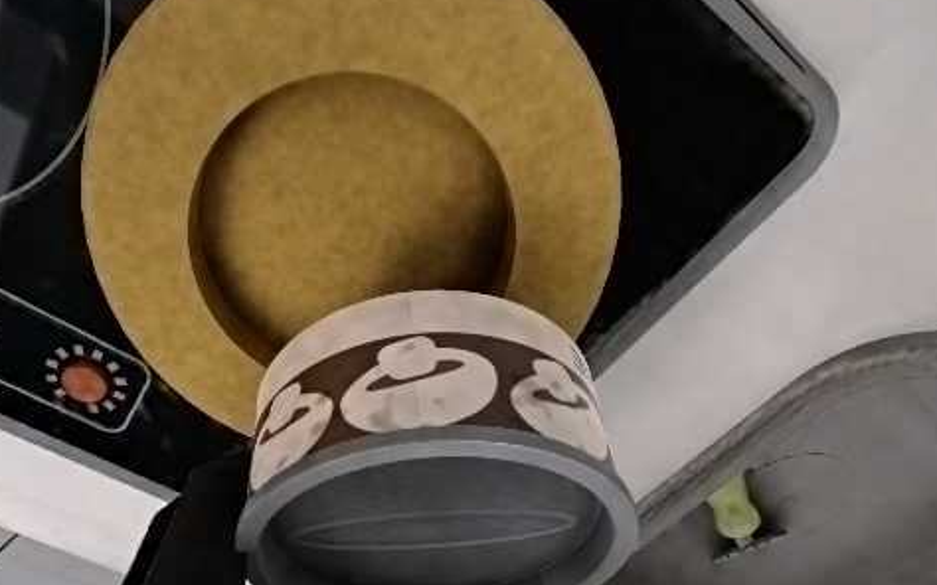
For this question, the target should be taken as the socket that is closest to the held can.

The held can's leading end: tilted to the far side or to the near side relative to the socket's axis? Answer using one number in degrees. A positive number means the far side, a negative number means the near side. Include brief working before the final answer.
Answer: Leading end at (422, 419)
30 mm back along its center line: (433, 556)
If it were straight, that would be at (433, 530)
The difference has a component of 30.8 px to the far side
At about 4.19 px/mm, that's 30.8 / 4.19 = 7.4 mm
Its rear end leans asin(7.4 / 30) = 14° that way, so its leading end points to the near side
Answer: -14
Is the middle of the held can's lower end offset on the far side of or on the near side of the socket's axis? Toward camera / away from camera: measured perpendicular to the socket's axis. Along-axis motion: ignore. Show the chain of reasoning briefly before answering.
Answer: Leading end at (422, 419), socket at (352, 257)
Gap along the axis ≈ 24.9 mm
Pushed straight in, it lands at (415, 352)
Its miss has a component of 98.5 px to the far side
Scale that way ≈ 4.35 px/mm
Offset = 98.5 / 4.35 = 22.6 mm
Answer: Far side
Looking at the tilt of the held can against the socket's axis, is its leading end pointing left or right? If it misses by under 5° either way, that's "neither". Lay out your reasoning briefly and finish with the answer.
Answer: Leading end at (422, 419)
30 mm back along its center line: (433, 556)
If it were straight, that would be at (433, 530)
The difference has a component of 0.1 px left
At about 6.11 px/mm, that's 0.1 / 6.11 = 0.0 mm
Its rear end leans asin(0.0 / 30) = 0° that way
Answer: neither
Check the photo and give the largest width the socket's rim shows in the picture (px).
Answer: 329
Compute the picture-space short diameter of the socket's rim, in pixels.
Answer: 319
